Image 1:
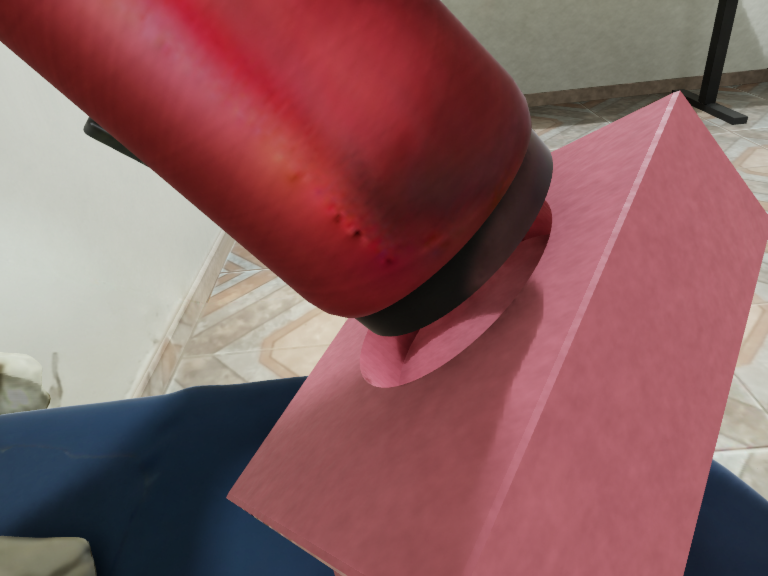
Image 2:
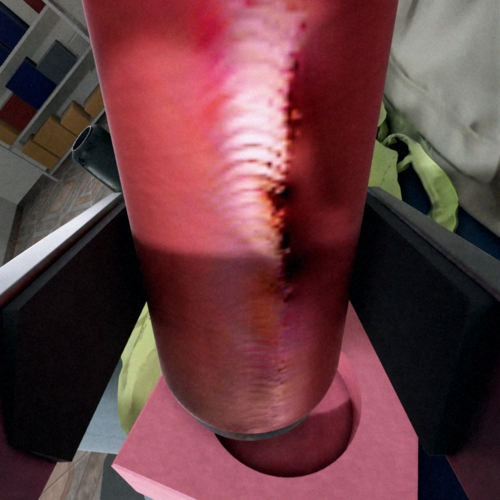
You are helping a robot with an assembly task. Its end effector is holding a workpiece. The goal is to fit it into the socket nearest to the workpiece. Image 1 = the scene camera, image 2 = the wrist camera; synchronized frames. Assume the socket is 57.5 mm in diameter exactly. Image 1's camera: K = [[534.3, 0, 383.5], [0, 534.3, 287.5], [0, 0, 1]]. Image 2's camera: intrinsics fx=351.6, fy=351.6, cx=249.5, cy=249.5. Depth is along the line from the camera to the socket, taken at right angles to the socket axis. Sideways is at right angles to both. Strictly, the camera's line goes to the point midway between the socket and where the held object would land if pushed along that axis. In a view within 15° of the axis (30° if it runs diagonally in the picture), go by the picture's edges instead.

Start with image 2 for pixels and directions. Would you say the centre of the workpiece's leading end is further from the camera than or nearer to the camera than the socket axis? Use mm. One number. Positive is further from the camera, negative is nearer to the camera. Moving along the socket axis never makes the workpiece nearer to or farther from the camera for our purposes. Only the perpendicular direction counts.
1.2

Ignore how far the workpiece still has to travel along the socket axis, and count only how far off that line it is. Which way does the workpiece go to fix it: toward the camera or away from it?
Toward the camera, 1.2 mm.

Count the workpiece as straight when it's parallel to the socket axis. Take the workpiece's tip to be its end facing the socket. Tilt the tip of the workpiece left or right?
Left

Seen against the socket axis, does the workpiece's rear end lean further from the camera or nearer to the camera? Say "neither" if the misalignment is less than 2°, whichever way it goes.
further

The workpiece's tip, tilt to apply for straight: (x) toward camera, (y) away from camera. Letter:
y

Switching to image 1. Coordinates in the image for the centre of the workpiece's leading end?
[447, 233]

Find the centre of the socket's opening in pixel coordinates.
[446, 285]

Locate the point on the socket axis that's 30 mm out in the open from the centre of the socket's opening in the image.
[353, 195]

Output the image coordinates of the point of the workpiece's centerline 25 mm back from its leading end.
[359, 150]

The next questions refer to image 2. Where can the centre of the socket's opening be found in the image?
[281, 386]

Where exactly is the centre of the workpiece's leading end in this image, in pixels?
[249, 364]

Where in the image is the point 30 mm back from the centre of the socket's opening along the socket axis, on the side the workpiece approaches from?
[289, 345]

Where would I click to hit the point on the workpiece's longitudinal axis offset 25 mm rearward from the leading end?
[248, 318]

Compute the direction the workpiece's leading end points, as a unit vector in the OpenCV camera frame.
[0.01, 0.77, 0.64]

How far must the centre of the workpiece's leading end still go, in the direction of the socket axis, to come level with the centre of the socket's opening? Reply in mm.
11.9 mm

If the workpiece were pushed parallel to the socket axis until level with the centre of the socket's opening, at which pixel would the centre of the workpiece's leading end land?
[249, 379]

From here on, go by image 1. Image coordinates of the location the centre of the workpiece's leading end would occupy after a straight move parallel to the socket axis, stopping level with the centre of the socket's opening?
[483, 271]

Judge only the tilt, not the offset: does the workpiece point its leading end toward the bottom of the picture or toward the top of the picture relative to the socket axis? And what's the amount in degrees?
2° up

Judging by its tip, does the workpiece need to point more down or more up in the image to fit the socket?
down
